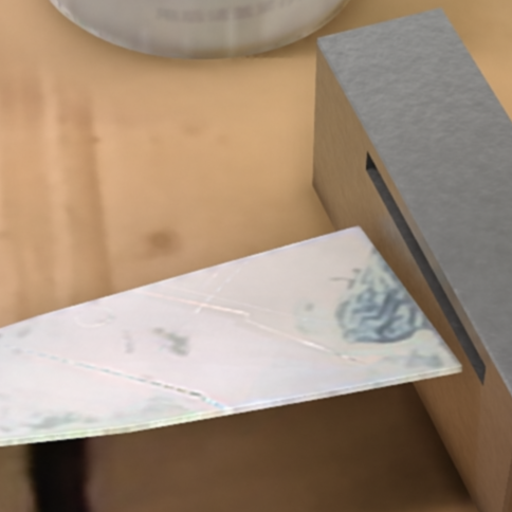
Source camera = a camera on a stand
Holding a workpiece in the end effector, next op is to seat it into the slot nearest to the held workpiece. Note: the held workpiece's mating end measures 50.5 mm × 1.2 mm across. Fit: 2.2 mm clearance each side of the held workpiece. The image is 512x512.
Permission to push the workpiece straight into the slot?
No. Swing the workpiece's tail end 3° toward the bottom of the picture, pivoting on its leading end. Roll it 17° clockwise, as seen from its tail end. Shift the workpiece 4.7 mm toward the top of the picture and 4.5 mm nearer to the camera. Then guide it straight in.

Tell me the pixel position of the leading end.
(408, 294)

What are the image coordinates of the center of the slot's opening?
(422, 263)

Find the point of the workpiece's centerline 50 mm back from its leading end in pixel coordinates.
(146, 353)

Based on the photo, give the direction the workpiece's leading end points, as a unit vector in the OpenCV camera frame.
[0.93, -0.20, 0.31]

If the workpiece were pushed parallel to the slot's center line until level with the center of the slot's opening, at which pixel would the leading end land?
(422, 290)
